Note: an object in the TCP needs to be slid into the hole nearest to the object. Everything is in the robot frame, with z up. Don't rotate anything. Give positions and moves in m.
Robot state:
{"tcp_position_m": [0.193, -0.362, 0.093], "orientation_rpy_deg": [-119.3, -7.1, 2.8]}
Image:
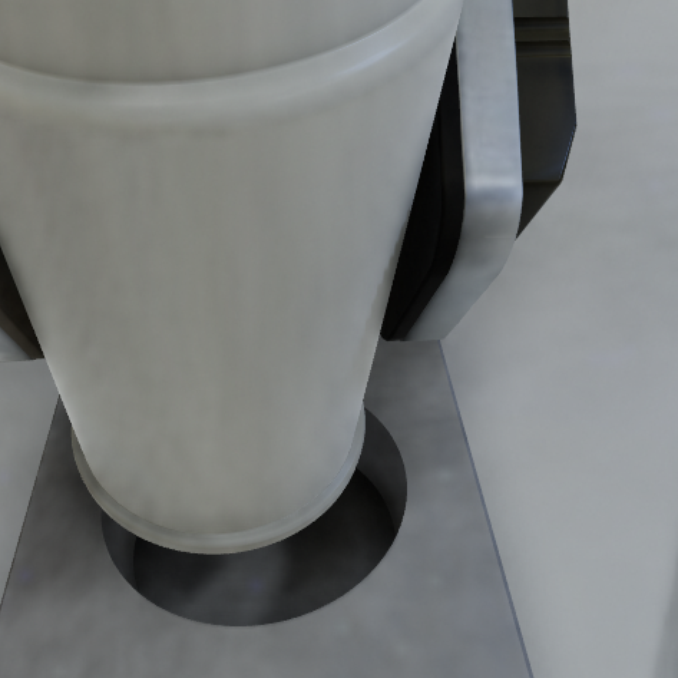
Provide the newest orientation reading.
[-119.3, -7.1, 2.8]
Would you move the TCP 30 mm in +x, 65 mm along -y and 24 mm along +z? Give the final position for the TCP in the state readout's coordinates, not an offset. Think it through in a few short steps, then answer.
Now at [0.193, -0.362, 0.093]
Move by [0.030, -0.065, 0.024]
x: 0.193 + 0.030 = 0.223
y: -0.362 - 0.065 = -0.427
z: 0.093 + 0.024 = 0.117
Answer: [0.223, -0.427, 0.117]
